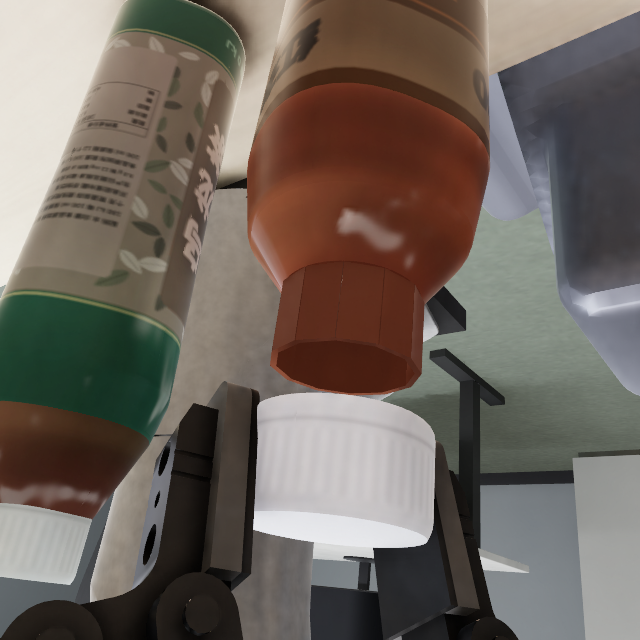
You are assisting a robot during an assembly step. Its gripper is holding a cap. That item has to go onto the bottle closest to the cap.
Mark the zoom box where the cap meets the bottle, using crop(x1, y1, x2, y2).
crop(140, 270, 470, 600)
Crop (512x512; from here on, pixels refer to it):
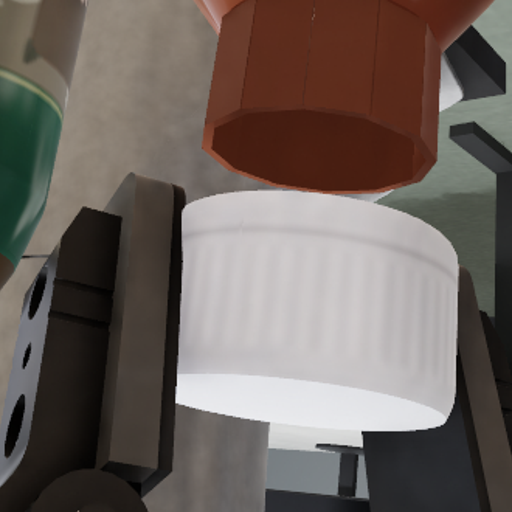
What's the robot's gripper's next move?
Move the cap 2 mm farther from the camera. Then guide it straight on.
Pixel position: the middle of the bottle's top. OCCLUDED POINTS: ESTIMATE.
[316, 154]
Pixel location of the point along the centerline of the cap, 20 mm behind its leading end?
[294, 398]
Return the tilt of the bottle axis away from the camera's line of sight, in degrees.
69 deg
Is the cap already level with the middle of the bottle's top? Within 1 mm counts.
no
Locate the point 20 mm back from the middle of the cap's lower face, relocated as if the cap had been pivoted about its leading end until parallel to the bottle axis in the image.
[293, 399]
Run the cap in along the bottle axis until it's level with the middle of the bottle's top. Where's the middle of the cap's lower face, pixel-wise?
[319, 150]
